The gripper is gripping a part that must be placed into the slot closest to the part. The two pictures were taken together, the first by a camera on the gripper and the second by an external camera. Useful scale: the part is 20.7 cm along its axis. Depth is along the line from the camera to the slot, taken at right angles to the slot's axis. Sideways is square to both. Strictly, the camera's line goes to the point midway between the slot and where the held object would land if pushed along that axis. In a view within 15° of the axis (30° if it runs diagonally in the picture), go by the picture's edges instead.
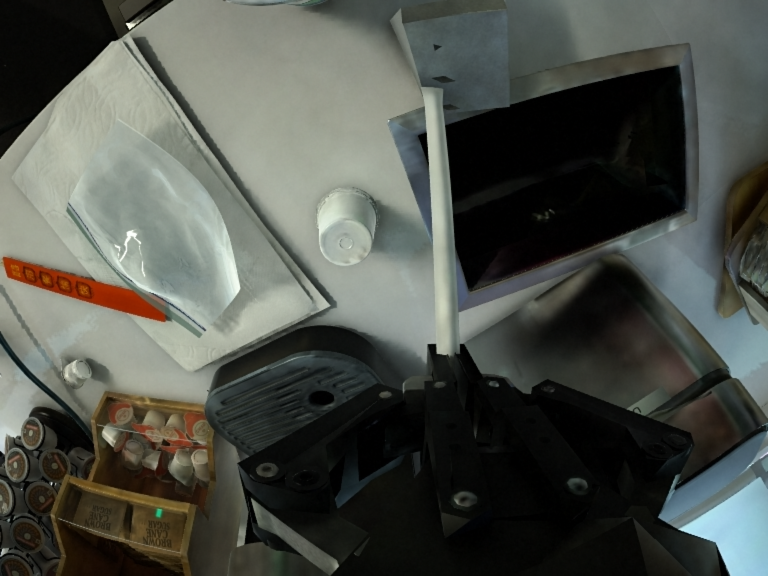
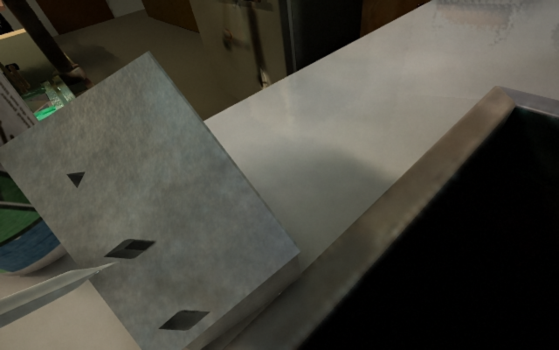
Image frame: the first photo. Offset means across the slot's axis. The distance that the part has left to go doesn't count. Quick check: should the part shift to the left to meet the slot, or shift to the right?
It should shift to the right.
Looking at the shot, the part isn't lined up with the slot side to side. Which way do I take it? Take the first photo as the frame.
Right
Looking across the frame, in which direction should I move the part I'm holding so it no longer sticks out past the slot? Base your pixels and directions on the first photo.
To the right.
